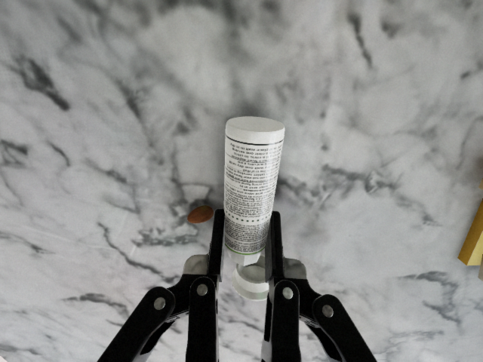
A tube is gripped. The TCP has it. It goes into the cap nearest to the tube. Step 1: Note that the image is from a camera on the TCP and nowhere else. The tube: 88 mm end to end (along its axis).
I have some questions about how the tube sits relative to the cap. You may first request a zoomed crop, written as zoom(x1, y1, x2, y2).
zoom(120, 100, 340, 320)
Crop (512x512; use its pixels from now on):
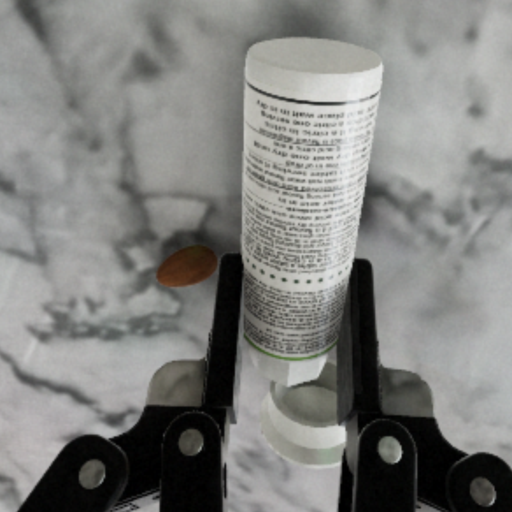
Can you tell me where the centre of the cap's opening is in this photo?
(315, 388)
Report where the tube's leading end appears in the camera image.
(288, 352)
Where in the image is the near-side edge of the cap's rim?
(315, 422)
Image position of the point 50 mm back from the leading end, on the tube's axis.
(301, 208)
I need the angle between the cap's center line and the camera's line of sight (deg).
45°
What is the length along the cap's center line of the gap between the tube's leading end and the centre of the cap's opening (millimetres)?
15.8 mm
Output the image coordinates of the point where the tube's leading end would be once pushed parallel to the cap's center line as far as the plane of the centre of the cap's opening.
(286, 393)
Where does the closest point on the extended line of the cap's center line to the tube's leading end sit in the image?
(318, 348)
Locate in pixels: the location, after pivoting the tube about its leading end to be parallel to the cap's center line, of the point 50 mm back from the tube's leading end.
(294, 198)
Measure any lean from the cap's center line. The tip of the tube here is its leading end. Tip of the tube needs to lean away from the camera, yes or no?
No
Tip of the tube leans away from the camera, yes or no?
Yes
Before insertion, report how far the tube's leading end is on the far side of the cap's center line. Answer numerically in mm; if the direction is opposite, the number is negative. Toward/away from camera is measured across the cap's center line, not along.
-2.7
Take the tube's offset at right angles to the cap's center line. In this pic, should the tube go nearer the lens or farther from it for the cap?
Farther
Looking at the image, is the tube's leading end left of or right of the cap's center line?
left
